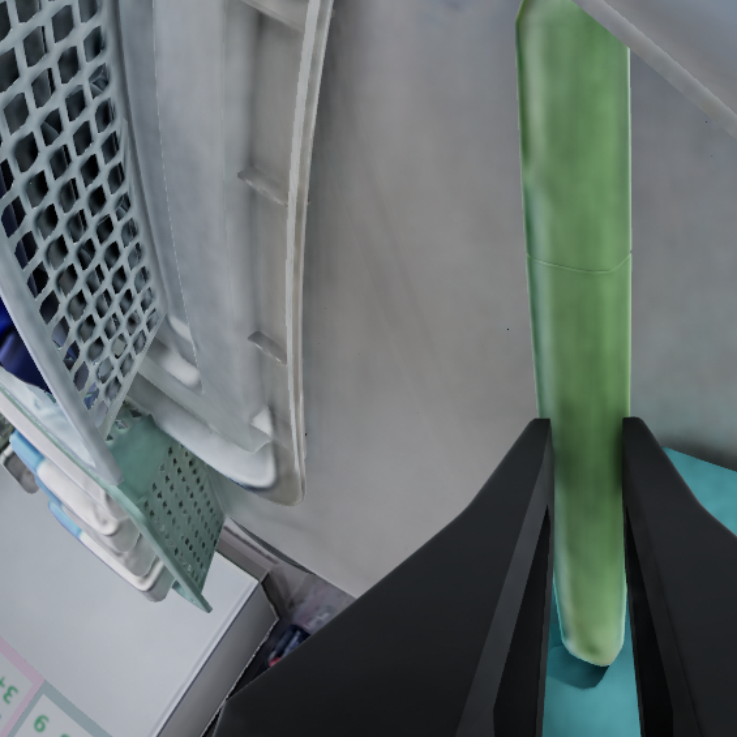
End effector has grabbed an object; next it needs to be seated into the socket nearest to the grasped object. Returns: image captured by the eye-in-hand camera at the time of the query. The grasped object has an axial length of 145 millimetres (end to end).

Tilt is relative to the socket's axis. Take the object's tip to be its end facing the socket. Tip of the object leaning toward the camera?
Yes
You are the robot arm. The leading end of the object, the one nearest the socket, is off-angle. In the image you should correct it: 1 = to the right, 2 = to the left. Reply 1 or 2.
1
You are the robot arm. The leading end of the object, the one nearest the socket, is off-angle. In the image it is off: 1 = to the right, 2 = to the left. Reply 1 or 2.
2
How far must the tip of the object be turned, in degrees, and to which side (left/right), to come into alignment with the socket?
2 degrees, right
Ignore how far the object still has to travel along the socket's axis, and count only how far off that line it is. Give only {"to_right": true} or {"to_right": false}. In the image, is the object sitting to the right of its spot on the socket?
{"to_right": true}
